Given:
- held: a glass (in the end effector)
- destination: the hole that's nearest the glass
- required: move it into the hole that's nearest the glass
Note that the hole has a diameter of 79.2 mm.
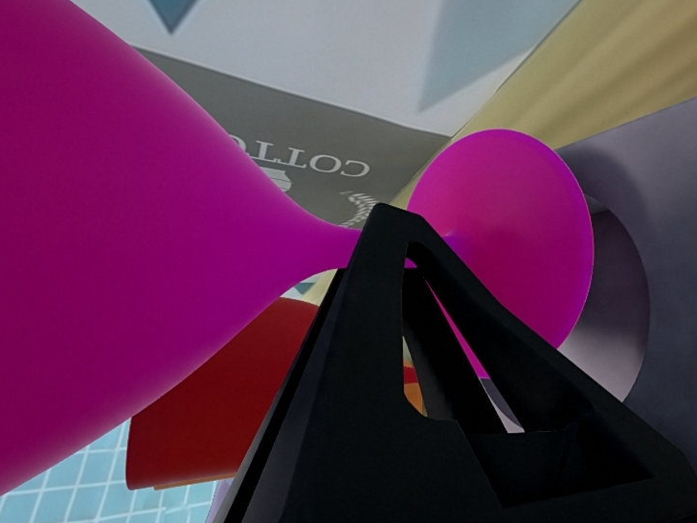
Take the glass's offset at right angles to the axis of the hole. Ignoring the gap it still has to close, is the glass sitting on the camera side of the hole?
No

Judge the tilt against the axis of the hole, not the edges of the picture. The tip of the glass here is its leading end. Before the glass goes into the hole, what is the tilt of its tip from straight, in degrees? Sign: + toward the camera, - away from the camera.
-14.1°

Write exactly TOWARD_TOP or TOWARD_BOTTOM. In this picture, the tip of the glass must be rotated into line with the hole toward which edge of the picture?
TOWARD_BOTTOM

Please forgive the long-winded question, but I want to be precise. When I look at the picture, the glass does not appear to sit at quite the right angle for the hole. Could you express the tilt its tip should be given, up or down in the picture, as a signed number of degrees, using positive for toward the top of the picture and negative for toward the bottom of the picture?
-5.8°

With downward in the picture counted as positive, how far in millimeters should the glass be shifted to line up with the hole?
+14.7 mm
